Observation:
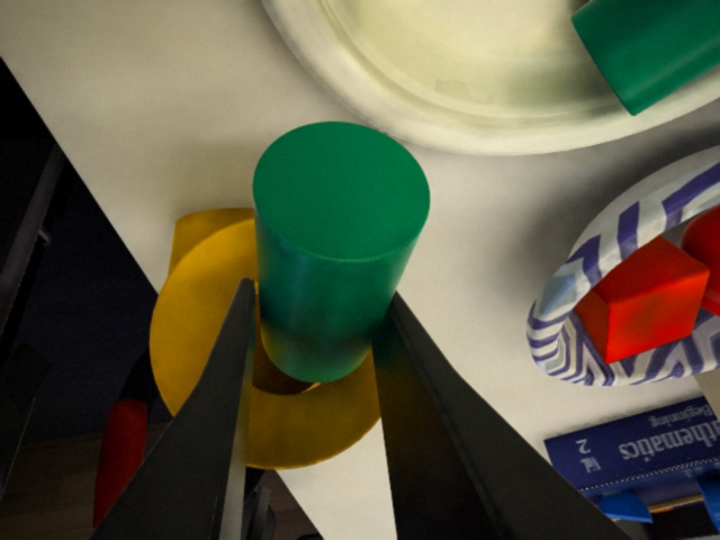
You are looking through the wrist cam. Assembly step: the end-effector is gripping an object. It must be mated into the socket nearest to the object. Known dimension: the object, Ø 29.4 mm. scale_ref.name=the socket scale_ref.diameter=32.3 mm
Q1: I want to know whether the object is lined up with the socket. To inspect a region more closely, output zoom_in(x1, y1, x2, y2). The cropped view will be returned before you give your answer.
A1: zoom_in(190, 130, 520, 460)
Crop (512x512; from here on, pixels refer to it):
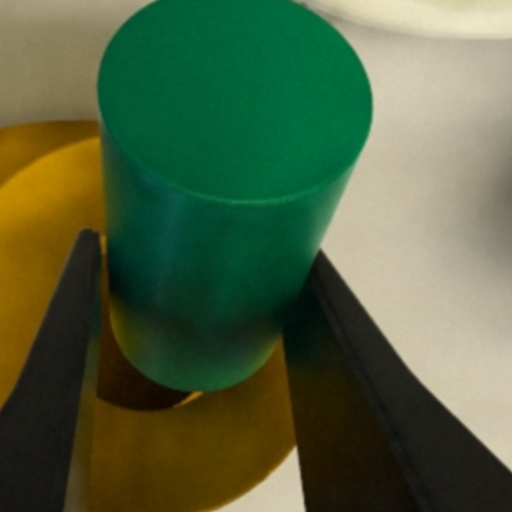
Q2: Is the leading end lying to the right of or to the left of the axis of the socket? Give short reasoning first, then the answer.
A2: Leading end at x=197, y=308, socket at x=149, y=315
Gap along the axis ≈ 4.8 mm
Pushed straight in, it lands at x=192, y=313
Its miss has a component of 42.7 px right
Scale that way ≈ 5.7 px/mm
Offset = 42.7 / 5.7 = 7.5 mm
=> Right
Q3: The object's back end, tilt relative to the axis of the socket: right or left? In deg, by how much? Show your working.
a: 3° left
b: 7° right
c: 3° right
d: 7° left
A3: Leading end at x=197, y=308
50 mm back along its center line: x=229, y=137
If it were straight, that would be at x=286, y=230
The difference has a component of 54.1 px left
At about 8.49 px/mm, that's 54.1 / 8.49 = 6.4 mm
Its back end leans asin(6.4 / 50) = 7° that way, so its leading end points right
=> d
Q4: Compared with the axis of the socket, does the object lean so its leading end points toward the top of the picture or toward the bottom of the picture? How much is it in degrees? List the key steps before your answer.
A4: Leading end at x=197, y=308
50 mm back along its center line: x=229, y=137
If it were straight, that would be at x=286, y=230
The difference has a component of 92.4 px toward the top of the picture
At about 8.28 px/mm, that's 92.4 / 8.28 = 11.2 mm
Its back end leans asin(11.2 / 50) = 13° that way, so its leading end points toward the bottom of the picture
=> Down, 13°
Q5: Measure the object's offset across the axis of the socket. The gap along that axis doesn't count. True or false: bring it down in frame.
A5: True
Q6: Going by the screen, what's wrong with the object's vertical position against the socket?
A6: It's high
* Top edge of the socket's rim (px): x=153, y=225
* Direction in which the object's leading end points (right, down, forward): [-0.14, 0.50, 0.86]
